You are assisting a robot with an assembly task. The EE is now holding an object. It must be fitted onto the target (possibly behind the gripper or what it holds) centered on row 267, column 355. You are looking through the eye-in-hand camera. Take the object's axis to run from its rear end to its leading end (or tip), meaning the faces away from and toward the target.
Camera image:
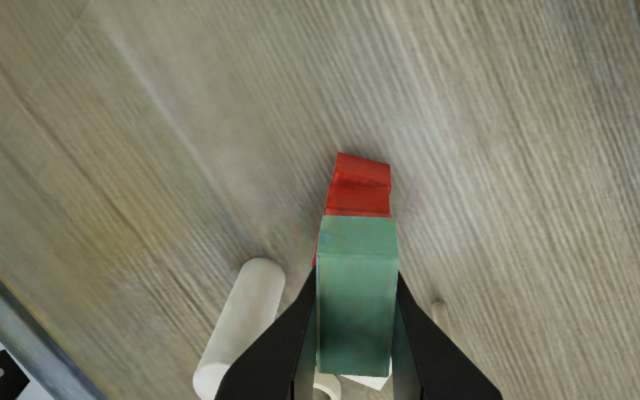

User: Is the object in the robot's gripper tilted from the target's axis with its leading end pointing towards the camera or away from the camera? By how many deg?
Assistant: 3 degrees towards
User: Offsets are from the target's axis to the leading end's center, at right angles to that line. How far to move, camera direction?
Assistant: 5.8 mm away from the camera.
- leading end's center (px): (356,275)
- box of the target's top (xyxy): [322, 208, 391, 320]
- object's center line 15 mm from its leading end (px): (355,298)
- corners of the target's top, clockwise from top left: (323,208), (391,211), (383,320), (322,316)
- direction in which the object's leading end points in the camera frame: [0.09, -0.47, 0.88]
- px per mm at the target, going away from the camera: 1.8
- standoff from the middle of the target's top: 16.0 mm
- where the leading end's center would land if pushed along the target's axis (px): (357,256)
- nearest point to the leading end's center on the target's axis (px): (353,286)
